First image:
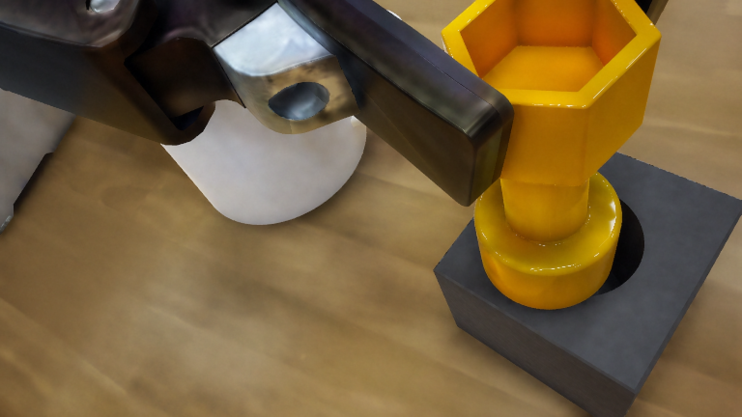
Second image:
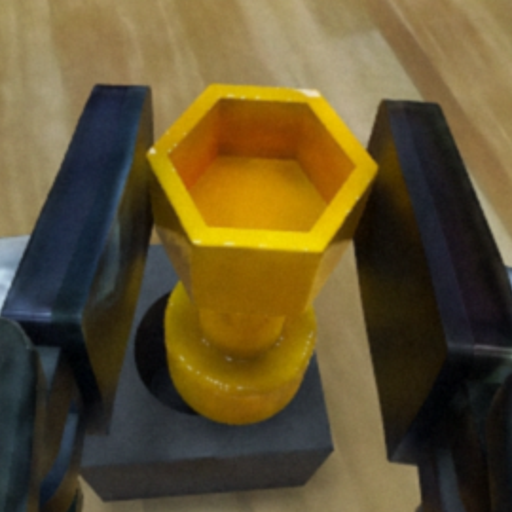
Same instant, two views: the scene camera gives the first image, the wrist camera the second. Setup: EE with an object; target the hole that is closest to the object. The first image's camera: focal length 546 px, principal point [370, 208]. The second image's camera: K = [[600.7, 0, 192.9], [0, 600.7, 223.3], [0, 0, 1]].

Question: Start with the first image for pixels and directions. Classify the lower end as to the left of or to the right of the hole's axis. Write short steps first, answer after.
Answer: Lower end at [545, 252], hole at [573, 237]
Gap along the axis ≈ 0.3 mm
Pushed straight in, it lands at [545, 253]
Its miss has a component of 27.7 px left
Scale that way ≈ 4.51 px/mm
Offset = 27.7 / 4.51 = 6.1 mm
Answer: Left

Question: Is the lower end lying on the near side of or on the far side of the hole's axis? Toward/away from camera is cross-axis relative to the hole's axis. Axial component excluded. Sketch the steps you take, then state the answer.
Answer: The first image: lower end at [545, 252], hole at [573, 237]
The second image: lower end at [235, 357], hole at [202, 345]
Let g be the gap along the axis, d the offset away from the first image's camera, and s the offset to the right in the first image
s ≈ -6.2 mm
In the first image it looks -4.0 mm out along the axis: 0.47 g + 0.88 d + 0.04 s = -4.0
In the second image it looks -2.3 mm out along the axis: 0.36 g - 0.53 d + 0.77 s = -2.3
Solving: g = 0.3 mm, d = -4.4 mm
Answer: Near side
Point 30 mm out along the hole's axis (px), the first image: [577, 163]
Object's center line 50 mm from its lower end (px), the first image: [542, 113]
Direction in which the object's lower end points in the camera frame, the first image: [0.27, 0.51, 0.82]
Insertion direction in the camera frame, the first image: [0.27, 0.51, 0.82]
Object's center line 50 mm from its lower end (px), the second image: [251, 233]
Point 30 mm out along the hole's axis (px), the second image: [203, 282]
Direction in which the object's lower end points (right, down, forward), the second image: [0.01, 0.55, 0.84]
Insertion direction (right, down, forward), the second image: [0.01, 0.54, 0.84]
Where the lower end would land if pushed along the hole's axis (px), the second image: [235, 357]

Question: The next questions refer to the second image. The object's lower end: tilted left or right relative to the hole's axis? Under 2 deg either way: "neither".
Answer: neither
